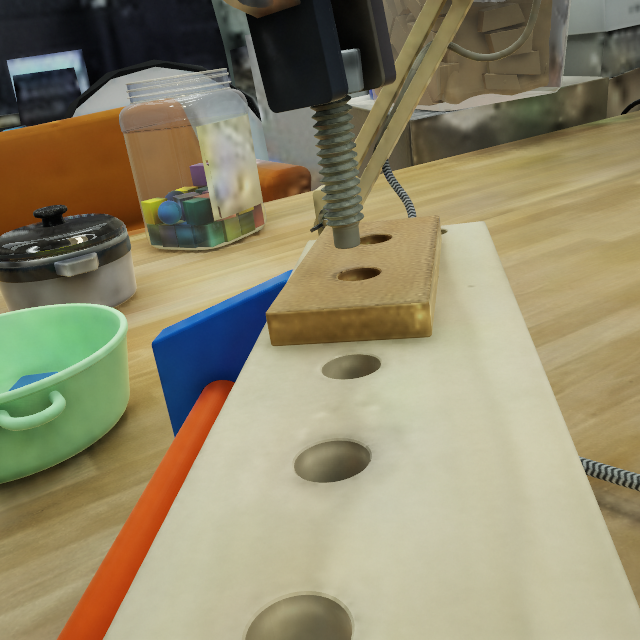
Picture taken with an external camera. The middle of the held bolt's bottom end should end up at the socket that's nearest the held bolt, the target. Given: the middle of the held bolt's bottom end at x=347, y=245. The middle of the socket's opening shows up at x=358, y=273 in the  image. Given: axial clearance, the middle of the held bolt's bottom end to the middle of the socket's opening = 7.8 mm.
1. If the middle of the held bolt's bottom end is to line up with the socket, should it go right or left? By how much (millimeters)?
right, 2.1 mm

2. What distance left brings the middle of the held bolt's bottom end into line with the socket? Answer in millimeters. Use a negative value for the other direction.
-2.1

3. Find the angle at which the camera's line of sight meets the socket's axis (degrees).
73°

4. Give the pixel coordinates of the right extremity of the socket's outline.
x=380, y=270

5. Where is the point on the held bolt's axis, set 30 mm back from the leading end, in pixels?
x=334, y=137

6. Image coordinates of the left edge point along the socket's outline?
x=337, y=276

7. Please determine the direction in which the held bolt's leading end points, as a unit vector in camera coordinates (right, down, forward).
[0.13, 0.92, 0.36]

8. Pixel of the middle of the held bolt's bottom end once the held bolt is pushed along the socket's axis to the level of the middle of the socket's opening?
x=351, y=272

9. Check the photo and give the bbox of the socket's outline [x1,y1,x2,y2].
[337, 266, 380, 280]

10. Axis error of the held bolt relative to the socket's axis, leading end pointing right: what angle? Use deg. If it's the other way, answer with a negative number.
-1

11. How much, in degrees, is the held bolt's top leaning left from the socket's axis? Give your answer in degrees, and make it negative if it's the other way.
-1

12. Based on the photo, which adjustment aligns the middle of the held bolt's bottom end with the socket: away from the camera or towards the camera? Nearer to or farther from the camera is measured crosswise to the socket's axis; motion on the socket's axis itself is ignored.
towards

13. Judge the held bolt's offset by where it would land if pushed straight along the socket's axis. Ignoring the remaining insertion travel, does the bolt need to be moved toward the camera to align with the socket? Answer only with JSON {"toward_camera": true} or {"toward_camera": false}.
{"toward_camera": true}

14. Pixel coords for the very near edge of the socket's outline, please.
x=359, y=280
